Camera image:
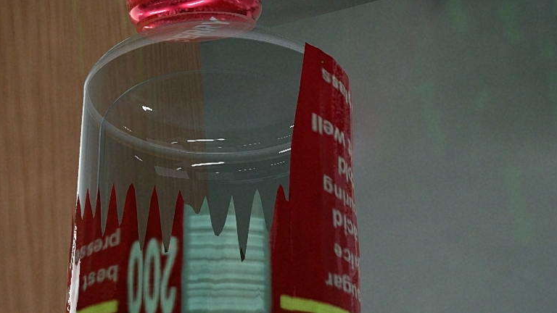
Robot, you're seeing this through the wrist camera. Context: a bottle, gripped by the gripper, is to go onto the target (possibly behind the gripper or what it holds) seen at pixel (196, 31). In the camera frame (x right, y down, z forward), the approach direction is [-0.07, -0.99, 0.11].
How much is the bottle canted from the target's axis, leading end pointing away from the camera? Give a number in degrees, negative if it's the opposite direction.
20
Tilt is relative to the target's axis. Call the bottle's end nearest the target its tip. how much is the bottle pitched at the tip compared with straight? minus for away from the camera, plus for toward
-20°
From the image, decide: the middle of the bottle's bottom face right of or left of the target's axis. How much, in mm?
Right, 3.7 mm
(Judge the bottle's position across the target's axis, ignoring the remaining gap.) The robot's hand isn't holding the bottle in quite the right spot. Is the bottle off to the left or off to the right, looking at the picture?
It's off to the right.
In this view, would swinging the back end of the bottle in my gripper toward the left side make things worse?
Yes
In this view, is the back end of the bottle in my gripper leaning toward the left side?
Yes
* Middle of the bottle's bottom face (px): [217, 83]
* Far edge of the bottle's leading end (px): [217, 137]
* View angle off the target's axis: 76°
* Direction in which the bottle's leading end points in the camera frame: [-0.01, -0.90, 0.44]
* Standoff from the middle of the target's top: 11.2 mm
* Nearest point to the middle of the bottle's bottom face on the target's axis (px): [200, 85]
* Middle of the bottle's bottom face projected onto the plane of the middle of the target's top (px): [214, 30]
